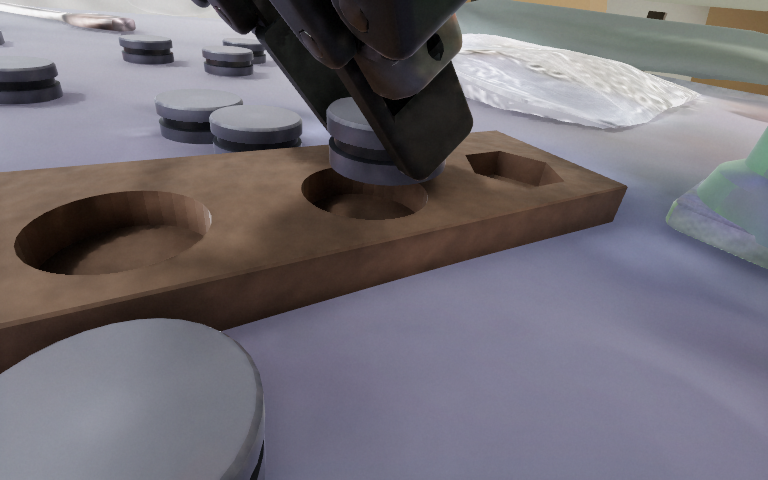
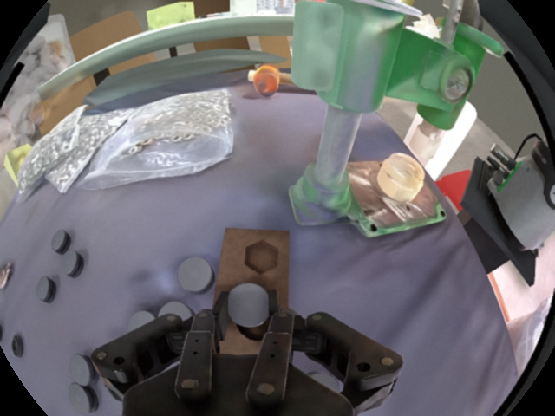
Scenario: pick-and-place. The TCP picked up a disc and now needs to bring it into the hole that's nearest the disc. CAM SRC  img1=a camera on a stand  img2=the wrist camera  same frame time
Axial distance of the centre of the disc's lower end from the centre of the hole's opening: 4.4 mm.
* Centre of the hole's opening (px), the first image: x=365, y=189
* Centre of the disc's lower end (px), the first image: x=387, y=163
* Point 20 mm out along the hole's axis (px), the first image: x=371, y=116
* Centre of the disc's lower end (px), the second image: x=250, y=306
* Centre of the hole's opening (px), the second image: x=256, y=319
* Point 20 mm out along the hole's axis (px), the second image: x=255, y=316
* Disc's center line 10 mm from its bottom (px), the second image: x=249, y=305
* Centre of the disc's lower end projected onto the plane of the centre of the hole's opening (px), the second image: x=250, y=307
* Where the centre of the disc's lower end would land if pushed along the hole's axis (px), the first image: x=385, y=177

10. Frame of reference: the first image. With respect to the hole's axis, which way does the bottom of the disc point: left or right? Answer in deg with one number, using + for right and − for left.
+4

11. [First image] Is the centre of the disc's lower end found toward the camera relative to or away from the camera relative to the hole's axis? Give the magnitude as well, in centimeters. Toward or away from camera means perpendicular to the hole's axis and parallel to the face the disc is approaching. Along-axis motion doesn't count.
Away, 1.01 cm

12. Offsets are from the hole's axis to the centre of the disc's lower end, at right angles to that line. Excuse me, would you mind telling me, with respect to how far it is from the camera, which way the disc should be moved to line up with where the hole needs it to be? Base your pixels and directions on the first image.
Nearer the camera

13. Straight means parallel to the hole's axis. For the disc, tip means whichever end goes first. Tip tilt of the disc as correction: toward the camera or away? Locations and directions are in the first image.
As correction, the tip should be tilted 2° toward the camera.

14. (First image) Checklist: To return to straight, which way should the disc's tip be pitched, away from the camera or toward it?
The tip should be pitched 2° toward the camera.

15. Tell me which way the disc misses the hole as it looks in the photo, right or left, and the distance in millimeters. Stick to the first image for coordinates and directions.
Right, 5.4 millimeters

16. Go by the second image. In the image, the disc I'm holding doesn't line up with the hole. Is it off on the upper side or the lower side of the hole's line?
upper

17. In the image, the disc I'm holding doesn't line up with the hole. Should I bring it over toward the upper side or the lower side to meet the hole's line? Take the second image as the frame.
lower
